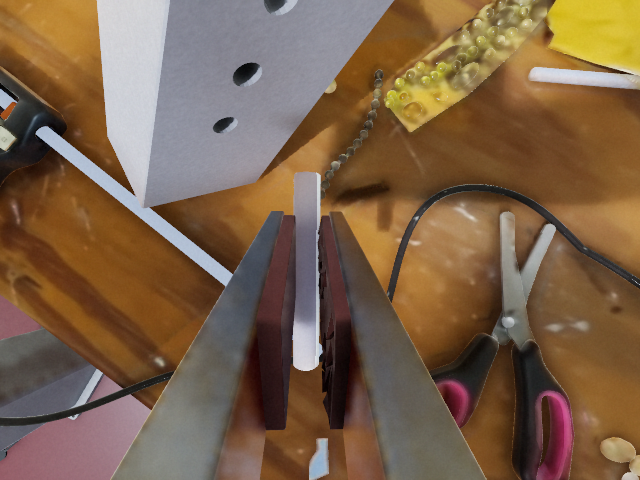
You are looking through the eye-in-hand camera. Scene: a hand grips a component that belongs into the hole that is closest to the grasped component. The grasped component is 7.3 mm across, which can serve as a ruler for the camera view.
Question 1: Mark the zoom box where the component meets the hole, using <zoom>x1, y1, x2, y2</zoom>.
<zoom>60, 0, 450, 390</zoom>
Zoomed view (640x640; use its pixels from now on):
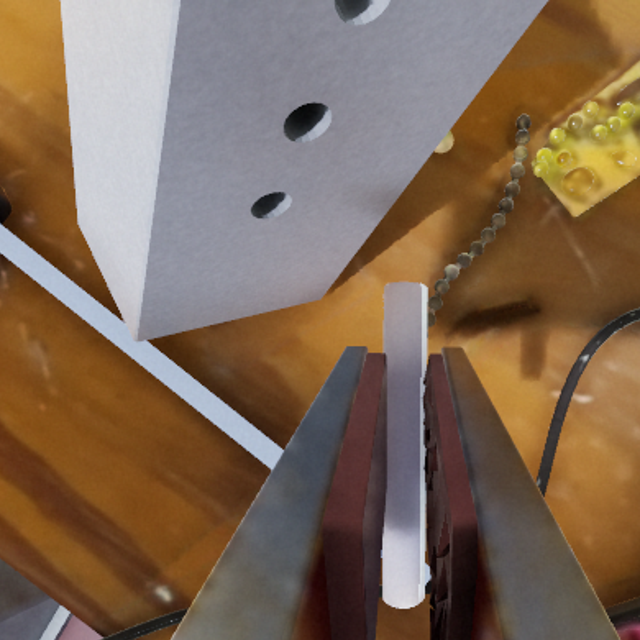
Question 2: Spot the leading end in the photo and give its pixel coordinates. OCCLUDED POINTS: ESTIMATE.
(405, 285)
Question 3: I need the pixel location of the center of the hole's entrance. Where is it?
(307, 123)
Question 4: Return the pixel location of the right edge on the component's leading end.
(427, 285)
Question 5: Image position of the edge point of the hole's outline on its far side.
(315, 138)
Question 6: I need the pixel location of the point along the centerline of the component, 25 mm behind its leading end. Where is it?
(404, 435)
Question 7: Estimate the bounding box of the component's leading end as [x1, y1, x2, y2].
[383, 281, 427, 288]
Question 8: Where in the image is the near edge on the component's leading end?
(402, 281)
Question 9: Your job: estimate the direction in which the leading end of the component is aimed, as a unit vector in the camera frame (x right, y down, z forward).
[0.01, -1.00, -0.06]
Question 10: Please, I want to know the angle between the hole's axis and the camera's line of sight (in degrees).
54.8
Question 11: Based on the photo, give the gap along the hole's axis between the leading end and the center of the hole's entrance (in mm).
35
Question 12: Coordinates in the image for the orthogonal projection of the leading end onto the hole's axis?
(396, 297)
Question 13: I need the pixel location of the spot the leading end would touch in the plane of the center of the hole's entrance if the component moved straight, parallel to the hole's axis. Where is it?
(312, 102)
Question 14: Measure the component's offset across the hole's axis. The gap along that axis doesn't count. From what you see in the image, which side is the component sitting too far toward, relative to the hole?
The right
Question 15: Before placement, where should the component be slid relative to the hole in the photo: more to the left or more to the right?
It should be slid more to the left.
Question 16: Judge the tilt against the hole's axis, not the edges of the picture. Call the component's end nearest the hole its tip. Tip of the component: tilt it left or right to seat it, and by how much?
Left by 27.5°
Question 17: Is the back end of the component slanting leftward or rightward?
It slants leftward.
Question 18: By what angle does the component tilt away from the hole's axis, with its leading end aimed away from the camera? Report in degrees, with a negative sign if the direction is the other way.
-5.3
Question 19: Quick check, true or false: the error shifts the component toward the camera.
True
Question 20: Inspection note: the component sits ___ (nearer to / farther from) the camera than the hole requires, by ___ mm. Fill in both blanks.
Nearer to, 4 mm
